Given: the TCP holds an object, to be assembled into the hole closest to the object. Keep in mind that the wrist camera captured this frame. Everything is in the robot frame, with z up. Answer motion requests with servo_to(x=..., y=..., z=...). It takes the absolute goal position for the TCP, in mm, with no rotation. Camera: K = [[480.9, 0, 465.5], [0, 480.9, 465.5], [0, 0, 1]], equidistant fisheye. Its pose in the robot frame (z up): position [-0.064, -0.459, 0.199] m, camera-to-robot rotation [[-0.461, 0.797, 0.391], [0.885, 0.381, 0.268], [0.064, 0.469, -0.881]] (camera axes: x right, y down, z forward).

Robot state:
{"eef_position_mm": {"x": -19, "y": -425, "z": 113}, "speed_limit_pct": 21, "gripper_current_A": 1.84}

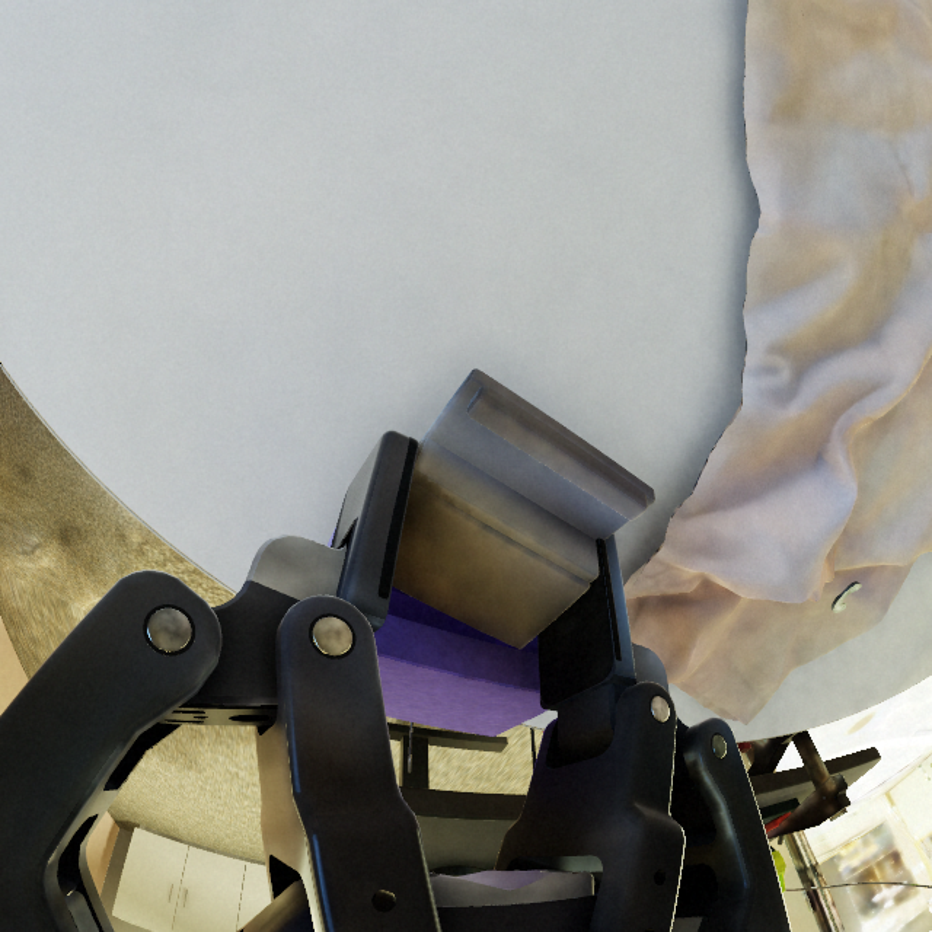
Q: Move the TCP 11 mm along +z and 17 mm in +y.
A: servo_to(x=-19, y=-408, z=124)
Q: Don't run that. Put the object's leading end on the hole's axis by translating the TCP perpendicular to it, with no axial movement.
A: servo_to(x=-19, y=-418, z=112)
